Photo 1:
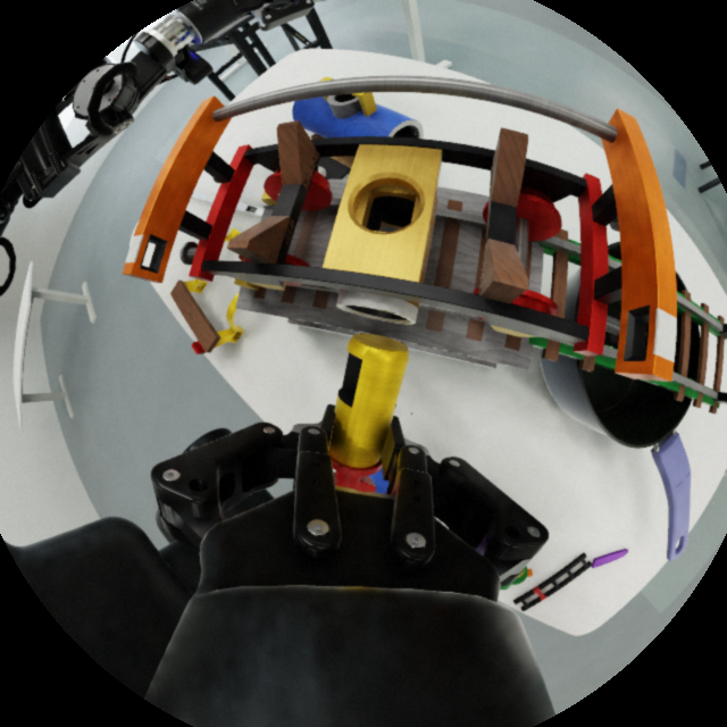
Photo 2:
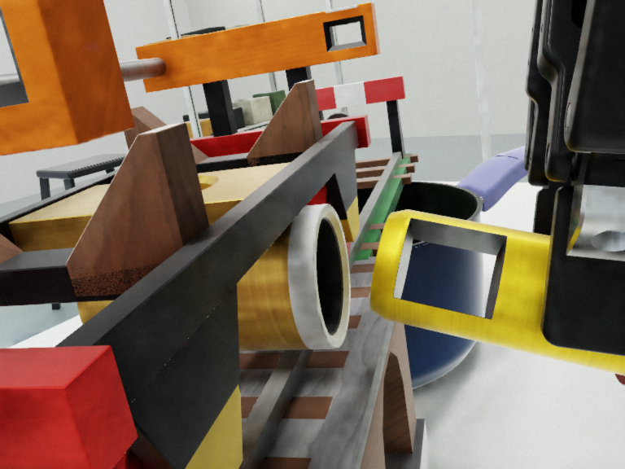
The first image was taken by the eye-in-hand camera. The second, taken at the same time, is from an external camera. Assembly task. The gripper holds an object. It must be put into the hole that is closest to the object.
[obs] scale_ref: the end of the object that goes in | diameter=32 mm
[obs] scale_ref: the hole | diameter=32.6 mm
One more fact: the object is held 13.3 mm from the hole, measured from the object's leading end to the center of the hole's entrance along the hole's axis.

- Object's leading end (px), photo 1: (380, 341)
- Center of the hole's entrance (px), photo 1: (375, 314)
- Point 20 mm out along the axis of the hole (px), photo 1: (367, 352)
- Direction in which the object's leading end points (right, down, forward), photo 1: [0.21, -0.92, -0.32]
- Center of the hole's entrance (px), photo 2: (333, 274)
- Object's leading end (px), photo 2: (381, 261)
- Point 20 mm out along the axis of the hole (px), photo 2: (403, 271)
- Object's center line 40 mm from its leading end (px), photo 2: (526, 291)
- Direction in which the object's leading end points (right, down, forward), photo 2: [-0.95, -0.19, 0.24]
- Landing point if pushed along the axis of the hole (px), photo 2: (336, 263)
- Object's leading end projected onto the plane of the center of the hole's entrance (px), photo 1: (386, 315)
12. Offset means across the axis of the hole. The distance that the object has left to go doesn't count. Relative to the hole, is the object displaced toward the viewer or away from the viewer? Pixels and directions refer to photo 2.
Away from the viewer
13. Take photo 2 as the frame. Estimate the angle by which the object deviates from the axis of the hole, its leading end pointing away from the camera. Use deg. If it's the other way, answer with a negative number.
-2
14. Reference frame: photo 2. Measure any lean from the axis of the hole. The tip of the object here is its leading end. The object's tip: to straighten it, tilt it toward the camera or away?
Away, by 2°.
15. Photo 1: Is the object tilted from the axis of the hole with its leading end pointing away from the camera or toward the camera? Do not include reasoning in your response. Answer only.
Toward
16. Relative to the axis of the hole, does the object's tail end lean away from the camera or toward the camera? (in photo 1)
Away
